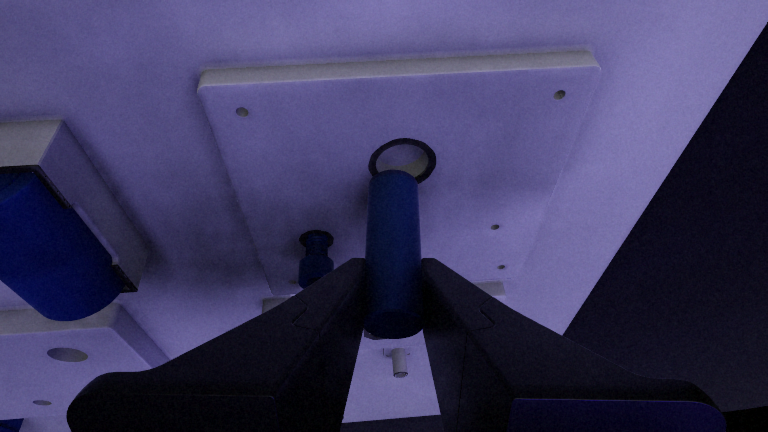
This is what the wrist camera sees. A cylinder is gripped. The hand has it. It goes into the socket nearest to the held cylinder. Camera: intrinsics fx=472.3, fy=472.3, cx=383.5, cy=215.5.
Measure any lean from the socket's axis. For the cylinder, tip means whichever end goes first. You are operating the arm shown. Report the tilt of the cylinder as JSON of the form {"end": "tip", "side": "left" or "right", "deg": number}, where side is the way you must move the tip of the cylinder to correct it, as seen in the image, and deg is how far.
{"end": "tip", "side": "left", "deg": 5}

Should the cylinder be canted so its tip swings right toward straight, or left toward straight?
Left

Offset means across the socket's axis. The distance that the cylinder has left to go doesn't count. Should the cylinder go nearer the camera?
Yes

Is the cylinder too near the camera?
No
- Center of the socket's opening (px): [402, 164]
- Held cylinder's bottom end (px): [393, 186]
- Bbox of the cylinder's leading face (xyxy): [368, 168, 418, 202]
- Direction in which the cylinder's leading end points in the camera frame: [0.02, -0.76, 0.65]
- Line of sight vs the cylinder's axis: 46°
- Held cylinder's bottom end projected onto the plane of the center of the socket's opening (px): [391, 175]
